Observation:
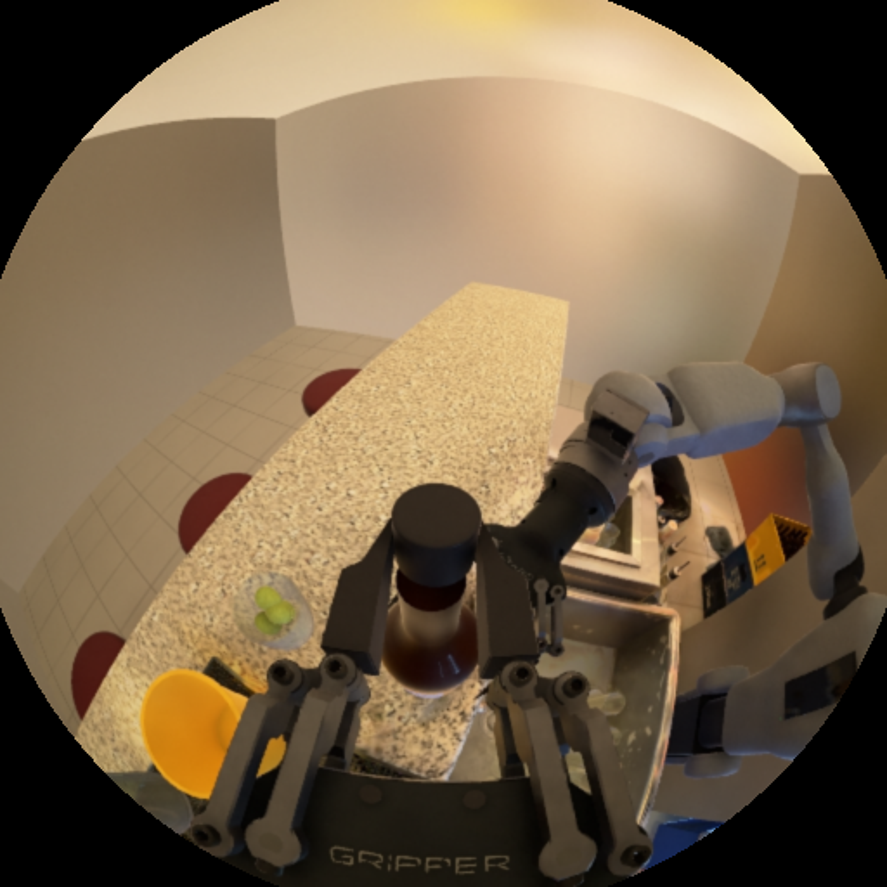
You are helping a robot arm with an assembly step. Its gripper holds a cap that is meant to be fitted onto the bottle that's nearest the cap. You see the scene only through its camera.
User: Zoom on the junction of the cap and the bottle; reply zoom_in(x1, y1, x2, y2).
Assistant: zoom_in(350, 480, 530, 660)
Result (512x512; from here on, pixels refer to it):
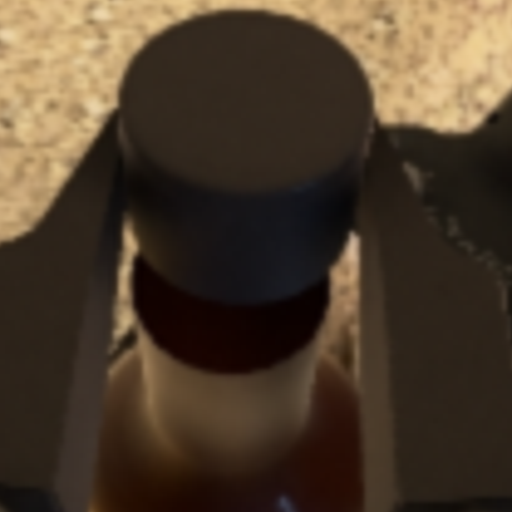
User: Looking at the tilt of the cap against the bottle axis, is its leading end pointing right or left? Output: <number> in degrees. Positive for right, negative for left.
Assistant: 0
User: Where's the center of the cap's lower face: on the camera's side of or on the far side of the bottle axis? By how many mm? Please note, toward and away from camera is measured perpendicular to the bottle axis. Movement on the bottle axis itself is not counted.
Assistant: 8 mm to the far side
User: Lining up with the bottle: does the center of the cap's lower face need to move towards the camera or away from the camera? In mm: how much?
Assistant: 8 mm towards
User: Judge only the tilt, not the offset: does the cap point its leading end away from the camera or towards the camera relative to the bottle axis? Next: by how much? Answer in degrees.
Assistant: 9 degrees towards
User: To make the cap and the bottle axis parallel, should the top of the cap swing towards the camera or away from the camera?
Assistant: towards
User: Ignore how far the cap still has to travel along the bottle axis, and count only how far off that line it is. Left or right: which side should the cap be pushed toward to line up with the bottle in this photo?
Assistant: left
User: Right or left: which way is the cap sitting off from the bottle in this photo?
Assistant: right
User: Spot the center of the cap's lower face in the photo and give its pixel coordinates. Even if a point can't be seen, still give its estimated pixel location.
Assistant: (241, 208)
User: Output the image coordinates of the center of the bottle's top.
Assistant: (231, 277)
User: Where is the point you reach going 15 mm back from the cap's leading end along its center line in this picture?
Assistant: (244, 138)
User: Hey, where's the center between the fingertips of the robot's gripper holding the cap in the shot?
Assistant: (246, 104)
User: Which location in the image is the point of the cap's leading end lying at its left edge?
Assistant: (128, 203)
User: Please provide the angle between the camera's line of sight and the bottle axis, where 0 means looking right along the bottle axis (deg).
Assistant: 23
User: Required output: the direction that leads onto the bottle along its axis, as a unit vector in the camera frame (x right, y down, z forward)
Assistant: [-0.04, 0.73, 0.68]
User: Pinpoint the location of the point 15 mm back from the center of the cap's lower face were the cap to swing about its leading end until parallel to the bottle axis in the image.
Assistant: (243, 152)
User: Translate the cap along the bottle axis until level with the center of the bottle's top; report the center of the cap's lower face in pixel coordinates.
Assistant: (241, 225)
